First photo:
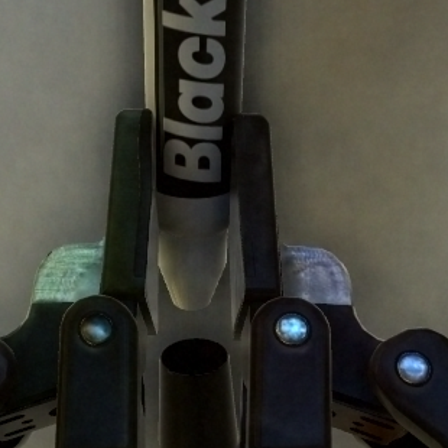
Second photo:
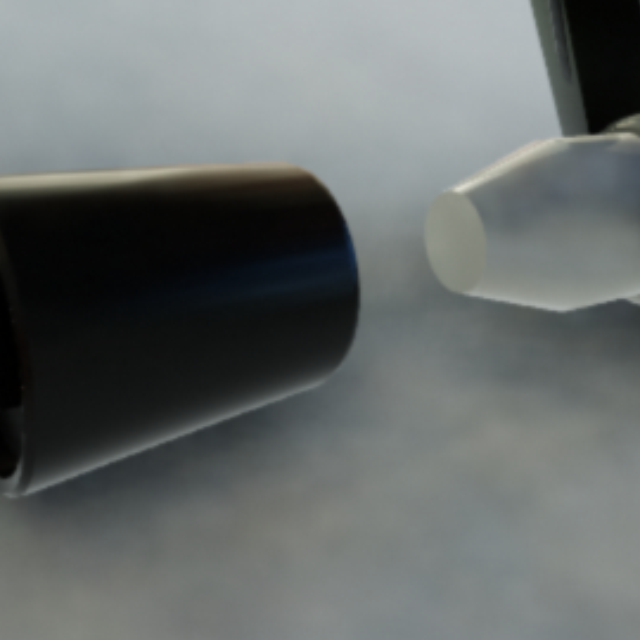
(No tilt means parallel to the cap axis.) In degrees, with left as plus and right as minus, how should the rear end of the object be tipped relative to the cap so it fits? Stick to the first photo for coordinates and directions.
+3°

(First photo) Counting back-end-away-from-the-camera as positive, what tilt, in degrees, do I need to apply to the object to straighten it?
3 degrees

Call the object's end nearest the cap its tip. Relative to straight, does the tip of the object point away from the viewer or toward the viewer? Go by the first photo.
away
